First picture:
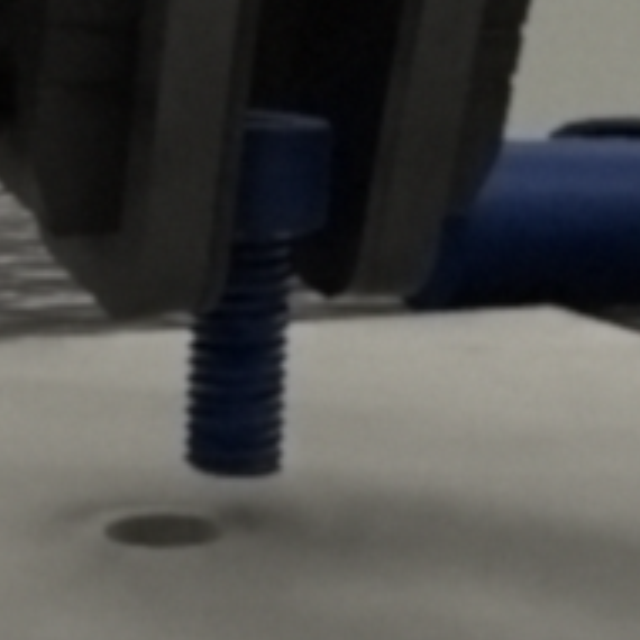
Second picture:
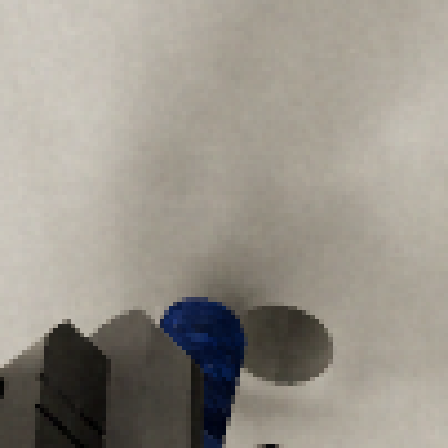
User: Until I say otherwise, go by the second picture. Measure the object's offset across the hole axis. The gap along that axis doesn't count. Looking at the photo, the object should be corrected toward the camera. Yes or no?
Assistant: No

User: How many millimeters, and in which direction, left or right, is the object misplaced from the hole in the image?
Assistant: 7.0 mm, left

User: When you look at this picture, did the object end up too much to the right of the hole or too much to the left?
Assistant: left
